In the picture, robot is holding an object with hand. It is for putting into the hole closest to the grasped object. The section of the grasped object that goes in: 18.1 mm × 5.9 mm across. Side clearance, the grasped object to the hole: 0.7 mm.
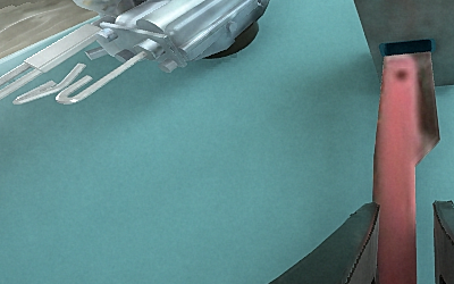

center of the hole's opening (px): (407,47)
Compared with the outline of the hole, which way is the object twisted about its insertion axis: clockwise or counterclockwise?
It's twisted clockwise.
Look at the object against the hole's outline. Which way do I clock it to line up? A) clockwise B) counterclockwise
B
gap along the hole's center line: 5.3 mm
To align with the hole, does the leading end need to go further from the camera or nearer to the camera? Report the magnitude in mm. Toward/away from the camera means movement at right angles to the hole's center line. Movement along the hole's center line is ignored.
1.7 mm further
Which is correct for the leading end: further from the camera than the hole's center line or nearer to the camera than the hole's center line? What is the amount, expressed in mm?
1.7 mm nearer
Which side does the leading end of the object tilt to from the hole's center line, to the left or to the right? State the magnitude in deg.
0°
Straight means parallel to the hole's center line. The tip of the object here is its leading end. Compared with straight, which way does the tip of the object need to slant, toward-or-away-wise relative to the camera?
Away from the camera
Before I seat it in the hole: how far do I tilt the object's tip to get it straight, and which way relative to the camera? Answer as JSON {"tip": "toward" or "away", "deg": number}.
{"tip": "away", "deg": 7}
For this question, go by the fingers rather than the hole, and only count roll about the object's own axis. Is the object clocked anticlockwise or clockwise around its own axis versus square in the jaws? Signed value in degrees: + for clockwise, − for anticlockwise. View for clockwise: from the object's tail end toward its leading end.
-3
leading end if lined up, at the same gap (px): (408,58)
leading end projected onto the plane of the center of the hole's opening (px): (407,44)
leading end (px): (407,55)
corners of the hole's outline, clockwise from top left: (381,44), (431,39), (432,51), (384,56)
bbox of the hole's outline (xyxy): [381, 39, 432, 56]
